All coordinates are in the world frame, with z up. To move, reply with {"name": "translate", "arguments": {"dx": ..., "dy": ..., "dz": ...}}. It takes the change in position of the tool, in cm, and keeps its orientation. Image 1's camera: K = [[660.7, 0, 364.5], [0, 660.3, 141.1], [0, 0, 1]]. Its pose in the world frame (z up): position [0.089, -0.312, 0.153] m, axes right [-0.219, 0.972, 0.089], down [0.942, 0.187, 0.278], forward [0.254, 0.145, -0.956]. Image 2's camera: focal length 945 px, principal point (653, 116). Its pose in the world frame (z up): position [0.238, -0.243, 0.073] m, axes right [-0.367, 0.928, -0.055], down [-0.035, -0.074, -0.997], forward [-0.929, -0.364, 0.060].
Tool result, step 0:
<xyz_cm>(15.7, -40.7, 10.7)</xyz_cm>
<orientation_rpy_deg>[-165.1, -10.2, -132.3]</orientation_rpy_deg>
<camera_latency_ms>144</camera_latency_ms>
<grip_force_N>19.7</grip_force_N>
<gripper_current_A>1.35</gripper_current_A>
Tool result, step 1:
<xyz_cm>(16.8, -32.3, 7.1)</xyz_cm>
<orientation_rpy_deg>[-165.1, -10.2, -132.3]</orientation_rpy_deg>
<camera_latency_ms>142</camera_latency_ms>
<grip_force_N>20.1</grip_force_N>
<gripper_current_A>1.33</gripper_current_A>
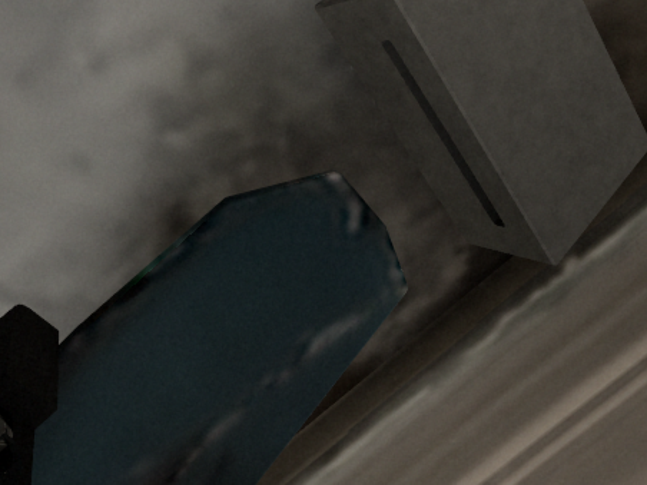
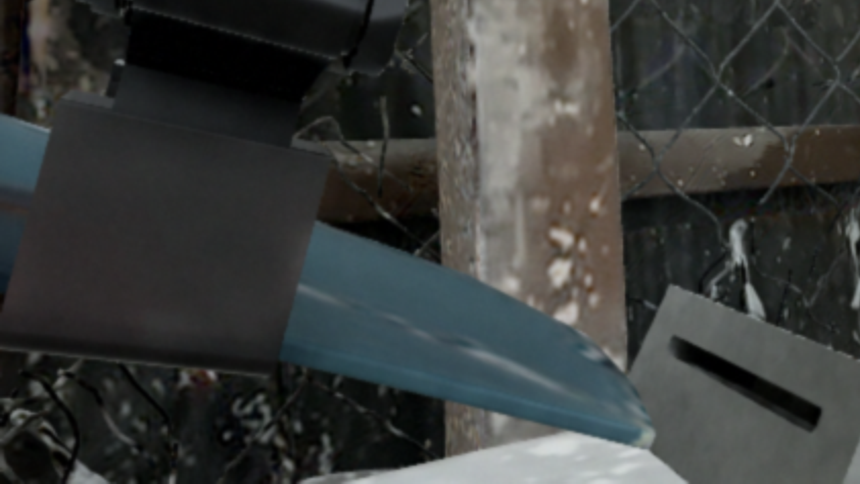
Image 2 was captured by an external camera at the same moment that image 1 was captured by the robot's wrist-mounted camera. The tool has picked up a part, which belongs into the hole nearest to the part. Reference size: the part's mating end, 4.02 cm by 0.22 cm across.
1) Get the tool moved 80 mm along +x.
{"name": "translate", "arguments": {"dx": 8.0, "dy": 0.0, "dz": 0.0}}

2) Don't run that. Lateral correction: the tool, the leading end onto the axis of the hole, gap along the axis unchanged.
{"name": "translate", "arguments": {"dx": -0.3, "dy": 0.1, "dz": 0.5}}

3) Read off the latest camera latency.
142 ms

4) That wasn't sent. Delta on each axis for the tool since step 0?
(1.1, 8.4, -3.6)
